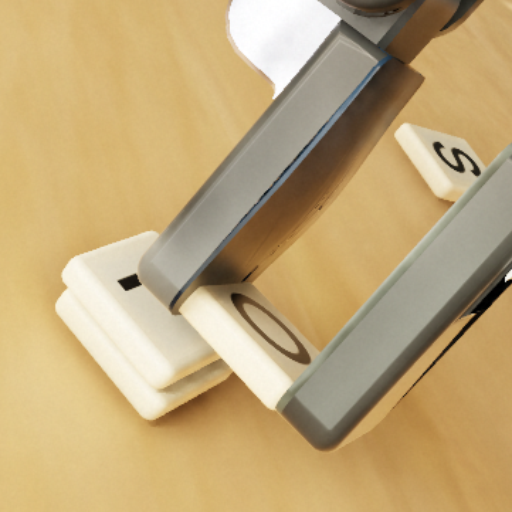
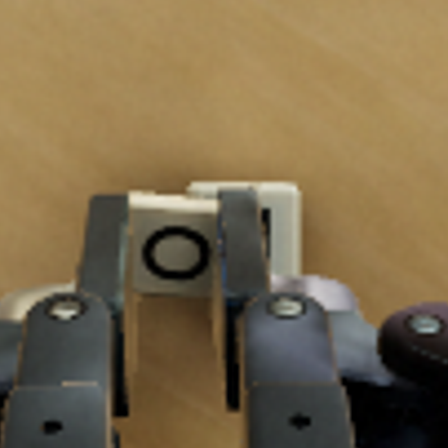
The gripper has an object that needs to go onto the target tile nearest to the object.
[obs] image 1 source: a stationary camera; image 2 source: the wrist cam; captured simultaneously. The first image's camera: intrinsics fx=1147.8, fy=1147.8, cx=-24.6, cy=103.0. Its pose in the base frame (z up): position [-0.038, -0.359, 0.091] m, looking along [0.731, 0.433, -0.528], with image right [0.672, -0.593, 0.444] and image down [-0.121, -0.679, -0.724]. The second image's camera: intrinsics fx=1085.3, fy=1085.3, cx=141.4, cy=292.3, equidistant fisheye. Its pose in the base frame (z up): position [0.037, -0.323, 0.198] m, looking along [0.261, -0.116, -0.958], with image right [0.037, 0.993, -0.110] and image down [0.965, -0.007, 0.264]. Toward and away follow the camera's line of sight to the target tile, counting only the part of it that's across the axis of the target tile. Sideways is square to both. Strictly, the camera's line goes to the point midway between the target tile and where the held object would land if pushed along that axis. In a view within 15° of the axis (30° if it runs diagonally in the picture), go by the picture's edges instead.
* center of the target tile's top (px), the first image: (163, 294)
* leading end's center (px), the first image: (248, 353)
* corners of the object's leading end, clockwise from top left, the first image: (158, 293), (229, 301), (335, 412), (270, 415)
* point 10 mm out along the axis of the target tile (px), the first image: (207, 241)
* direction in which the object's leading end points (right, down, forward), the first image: [-0.57, 0.78, 0.27]
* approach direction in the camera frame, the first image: [-0.44, 0.72, 0.53]
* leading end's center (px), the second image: (176, 242)
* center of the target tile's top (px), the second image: (246, 238)
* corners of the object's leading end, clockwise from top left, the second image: (127, 189), (236, 200), (222, 292), (118, 282)
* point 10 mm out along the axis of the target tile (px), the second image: (245, 251)
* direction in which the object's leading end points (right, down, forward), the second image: [0.02, -0.53, 0.85]
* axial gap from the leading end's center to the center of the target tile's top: 4 mm
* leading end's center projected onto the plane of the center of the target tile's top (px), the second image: (177, 237)
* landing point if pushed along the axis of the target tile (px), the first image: (230, 372)

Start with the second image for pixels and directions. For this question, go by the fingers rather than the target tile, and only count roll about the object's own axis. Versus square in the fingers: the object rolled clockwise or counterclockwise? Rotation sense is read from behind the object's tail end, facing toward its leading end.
clockwise

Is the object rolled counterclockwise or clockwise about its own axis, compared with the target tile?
clockwise

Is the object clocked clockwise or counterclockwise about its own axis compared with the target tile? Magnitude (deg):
clockwise, 8 degrees

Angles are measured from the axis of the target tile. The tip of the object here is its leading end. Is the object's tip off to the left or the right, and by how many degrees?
The left, 5°

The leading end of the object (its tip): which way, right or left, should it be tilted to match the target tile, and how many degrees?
Right, 5°

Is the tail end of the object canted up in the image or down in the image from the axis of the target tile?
down

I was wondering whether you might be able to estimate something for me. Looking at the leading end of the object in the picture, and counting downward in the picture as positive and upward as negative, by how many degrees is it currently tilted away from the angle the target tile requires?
-16°
